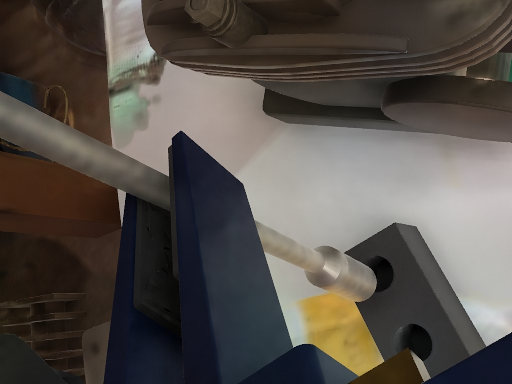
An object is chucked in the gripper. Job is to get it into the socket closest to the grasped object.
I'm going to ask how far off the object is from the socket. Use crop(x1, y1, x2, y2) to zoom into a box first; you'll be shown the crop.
crop(240, 200, 410, 370)
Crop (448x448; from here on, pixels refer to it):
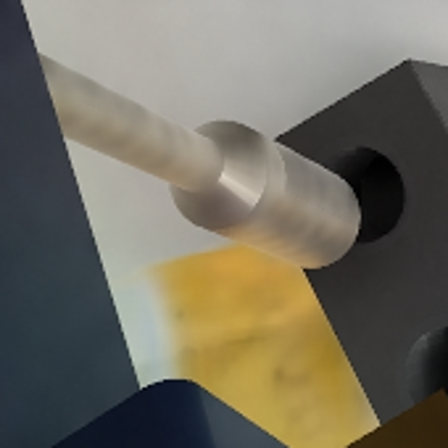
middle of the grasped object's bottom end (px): x=314, y=218
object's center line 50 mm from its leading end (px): x=170, y=155
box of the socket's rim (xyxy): [311, 146, 404, 243]
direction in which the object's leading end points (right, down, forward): [0.56, 0.31, 0.77]
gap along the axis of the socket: 30.1 mm
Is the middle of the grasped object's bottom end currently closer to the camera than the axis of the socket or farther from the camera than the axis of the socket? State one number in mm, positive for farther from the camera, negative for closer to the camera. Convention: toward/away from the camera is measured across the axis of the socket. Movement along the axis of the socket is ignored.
-3.1
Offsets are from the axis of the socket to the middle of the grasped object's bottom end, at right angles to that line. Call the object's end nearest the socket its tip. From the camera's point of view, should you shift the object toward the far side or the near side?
The far side
